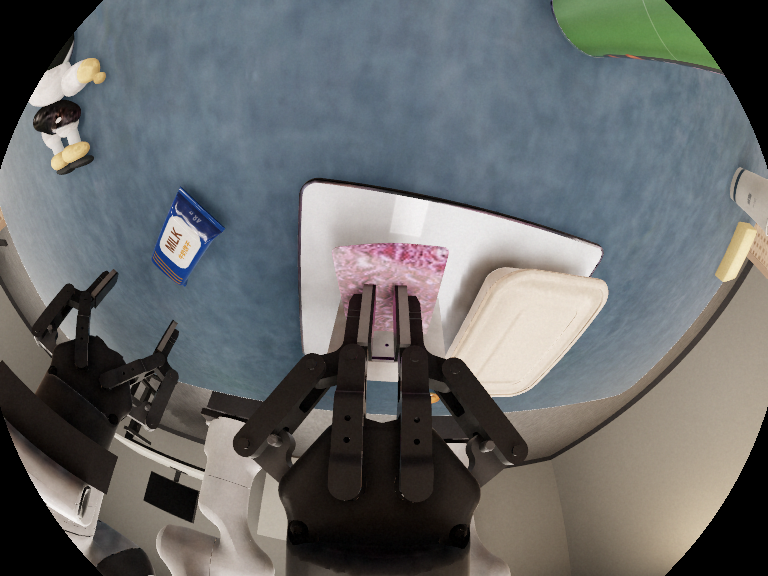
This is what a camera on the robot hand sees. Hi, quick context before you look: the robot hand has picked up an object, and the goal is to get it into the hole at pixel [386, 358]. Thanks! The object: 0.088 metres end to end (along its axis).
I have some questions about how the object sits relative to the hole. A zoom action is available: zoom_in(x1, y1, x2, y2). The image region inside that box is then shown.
zoom_in(200, 160, 470, 430)
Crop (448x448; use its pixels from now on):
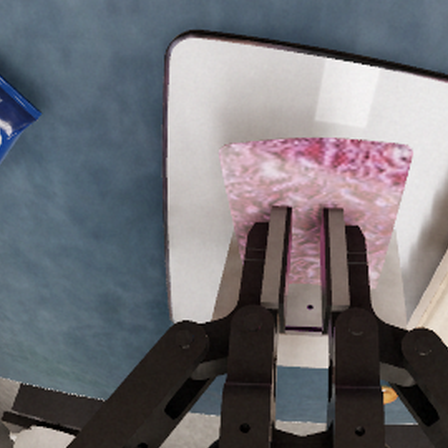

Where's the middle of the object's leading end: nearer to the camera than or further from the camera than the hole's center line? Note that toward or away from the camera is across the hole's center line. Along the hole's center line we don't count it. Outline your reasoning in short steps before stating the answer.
Leading end at (311, 284), hole at (308, 329)
Gap along the axis ≈ 21.1 mm
Pushed straight in, it lands at (310, 314)
Its miss has a component of 15.2 px further from the camera
Scale that way ≈ 1.71 px/mm
Offset = 15.2 / 1.71 = 8.9 mm
Answer: further

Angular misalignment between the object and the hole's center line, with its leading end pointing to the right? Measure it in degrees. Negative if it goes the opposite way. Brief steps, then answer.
Leading end at (311, 284)
50 mm back along its center line: (313, 218)
If it were straight, that would be at (314, 194)
The difference has a component of 0.1 px to the right
At about 2.81 px/mm, that's 0.1 / 2.81 = 0.0 mm
Its rear end leans asin(0.0 / 50) = 0° that way
Answer: 0

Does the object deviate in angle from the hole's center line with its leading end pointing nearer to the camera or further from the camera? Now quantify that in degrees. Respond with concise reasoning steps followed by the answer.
If it were straight, the object would be seen about 41° from end-on
It's seen about 28° from end-on
Its rear end leans 41 - 28 = 13° nearer to the camera, so its leading end points further from the camera
Answer: 13° further
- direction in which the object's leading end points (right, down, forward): [-0.01, 0.60, 0.80]
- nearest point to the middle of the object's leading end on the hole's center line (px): (309, 300)
